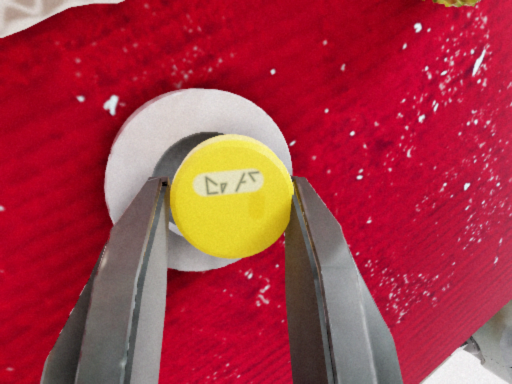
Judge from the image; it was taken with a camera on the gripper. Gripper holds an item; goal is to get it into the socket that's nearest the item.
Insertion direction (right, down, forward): [-0.37, -0.30, 0.88]
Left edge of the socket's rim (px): (150, 195)
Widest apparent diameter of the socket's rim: 113 px
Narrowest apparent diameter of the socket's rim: 105 px
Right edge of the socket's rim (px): (261, 182)
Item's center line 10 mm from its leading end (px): (233, 201)
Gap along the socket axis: 4.7 mm
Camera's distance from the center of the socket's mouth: 9.0 cm

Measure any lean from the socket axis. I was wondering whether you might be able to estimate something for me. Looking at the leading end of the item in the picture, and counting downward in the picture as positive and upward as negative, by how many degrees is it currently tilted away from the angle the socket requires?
+3.6°

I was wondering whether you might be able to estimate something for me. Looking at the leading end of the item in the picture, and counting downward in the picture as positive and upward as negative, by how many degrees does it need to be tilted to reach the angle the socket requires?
-3.6°
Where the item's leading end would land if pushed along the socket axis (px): (227, 186)
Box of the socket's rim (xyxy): [150, 131, 260, 239]
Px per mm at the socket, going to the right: 3.4
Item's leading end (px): (232, 190)
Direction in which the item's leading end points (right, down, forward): [-0.10, -0.26, 0.96]
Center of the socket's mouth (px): (209, 188)
